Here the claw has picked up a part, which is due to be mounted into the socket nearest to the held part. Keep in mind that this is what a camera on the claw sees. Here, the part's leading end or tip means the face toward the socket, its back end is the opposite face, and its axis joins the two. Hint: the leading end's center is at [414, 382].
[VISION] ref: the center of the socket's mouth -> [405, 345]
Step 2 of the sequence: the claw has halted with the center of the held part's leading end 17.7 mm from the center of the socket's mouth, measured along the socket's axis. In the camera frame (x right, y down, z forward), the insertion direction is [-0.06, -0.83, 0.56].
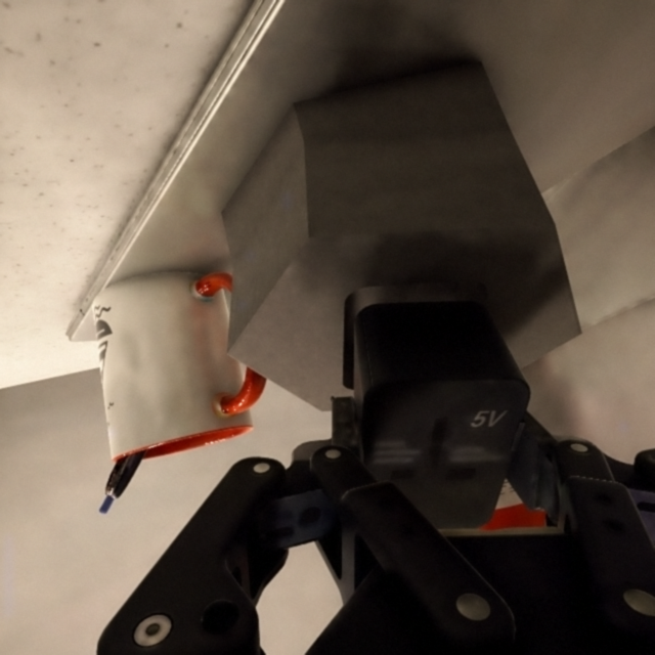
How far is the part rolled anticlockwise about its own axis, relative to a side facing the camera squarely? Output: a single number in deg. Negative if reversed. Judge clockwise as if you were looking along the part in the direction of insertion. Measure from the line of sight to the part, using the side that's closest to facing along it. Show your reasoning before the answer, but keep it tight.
Across its leading end, its midline runs from [353, 384] to [475, 381]
Square to the camera, that would run from [355, 395] to [475, 369]
So it's rolled about 15° clockwise
Answer: -15
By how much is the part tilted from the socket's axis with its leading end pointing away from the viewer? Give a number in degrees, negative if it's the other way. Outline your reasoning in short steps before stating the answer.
If it were straight, the part would be seen about 64° from end-on
It's seen about 44° from end-on
Its back end leans 64 - 44 = 20° toward the viewer, so its leading end points away from the viewer
Answer: 20
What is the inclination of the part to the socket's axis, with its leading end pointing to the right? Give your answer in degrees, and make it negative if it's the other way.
-2
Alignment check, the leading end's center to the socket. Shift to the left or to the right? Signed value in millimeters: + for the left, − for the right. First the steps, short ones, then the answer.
Leading end at [414, 382], socket at [405, 345]
Gap along the axis ≈ 17.7 mm
Pushed straight in, it lands at [407, 344]
Its miss has a component of 1.5 px to the right
Scale that way ≈ 2.45 px/mm
Offset = 1.5 / 2.45 = 0.6 mm
Answer: 0.6
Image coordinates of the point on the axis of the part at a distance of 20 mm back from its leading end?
[423, 420]
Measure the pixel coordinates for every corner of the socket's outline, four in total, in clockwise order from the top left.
[344, 288], [496, 279], [448, 384], [342, 391]
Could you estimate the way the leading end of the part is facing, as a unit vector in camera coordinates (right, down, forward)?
[-0.01, -0.58, 0.81]
